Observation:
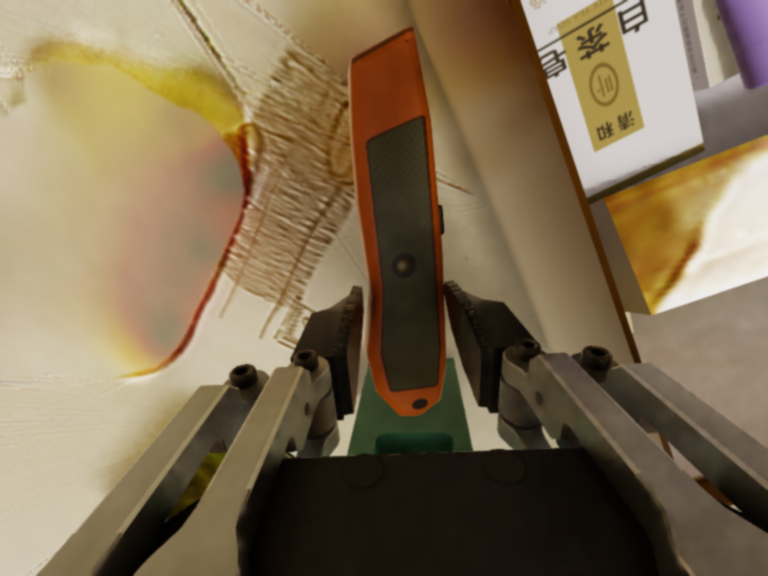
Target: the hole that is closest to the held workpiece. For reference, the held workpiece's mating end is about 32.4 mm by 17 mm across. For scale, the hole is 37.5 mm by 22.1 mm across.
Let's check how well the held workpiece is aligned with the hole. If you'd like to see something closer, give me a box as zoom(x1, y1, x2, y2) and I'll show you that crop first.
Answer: zoom(200, 126, 650, 576)
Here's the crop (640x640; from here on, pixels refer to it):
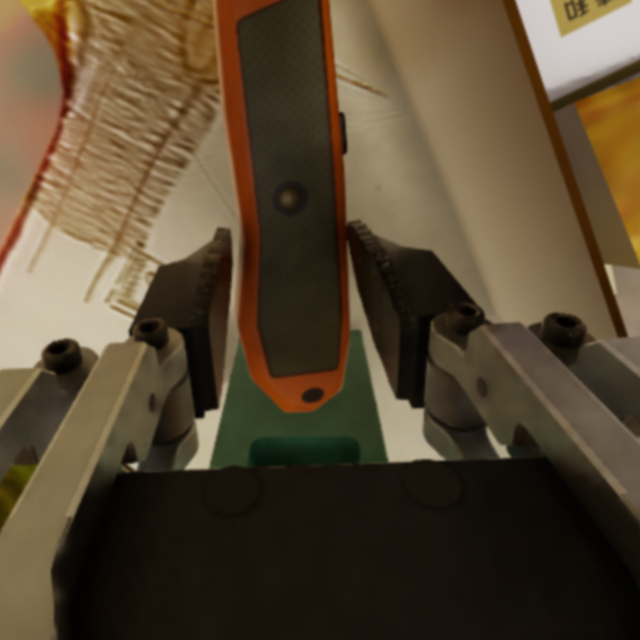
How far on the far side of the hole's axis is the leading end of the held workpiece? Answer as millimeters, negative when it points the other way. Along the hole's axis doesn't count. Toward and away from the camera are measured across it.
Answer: 5.8
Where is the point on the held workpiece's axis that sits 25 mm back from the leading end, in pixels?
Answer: x=294, y=333
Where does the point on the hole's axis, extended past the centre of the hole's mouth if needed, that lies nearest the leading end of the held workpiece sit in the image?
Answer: x=300, y=413
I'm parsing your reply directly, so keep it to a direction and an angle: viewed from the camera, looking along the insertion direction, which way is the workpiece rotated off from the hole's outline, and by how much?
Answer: counterclockwise 15°
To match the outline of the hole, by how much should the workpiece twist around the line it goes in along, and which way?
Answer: Clockwise, 15°.
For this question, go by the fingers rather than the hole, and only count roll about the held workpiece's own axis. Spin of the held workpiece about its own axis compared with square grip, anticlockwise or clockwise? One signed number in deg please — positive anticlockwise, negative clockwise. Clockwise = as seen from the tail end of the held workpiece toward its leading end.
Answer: 10
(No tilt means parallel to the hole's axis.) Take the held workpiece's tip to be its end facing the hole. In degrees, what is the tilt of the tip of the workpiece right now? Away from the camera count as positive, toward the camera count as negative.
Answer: -2°
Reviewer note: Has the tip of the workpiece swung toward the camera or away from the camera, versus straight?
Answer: The tip has swung 2° toward the camera.
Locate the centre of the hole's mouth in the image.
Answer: x=304, y=462
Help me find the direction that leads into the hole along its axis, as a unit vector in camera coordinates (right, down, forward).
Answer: [0.09, 0.94, 0.33]
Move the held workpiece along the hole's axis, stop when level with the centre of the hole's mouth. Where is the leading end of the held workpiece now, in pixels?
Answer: x=304, y=448
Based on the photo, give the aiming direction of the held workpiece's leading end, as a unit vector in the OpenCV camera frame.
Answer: [0.10, 0.95, 0.29]
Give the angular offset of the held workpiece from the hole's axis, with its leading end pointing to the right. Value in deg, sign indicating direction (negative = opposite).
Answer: 0
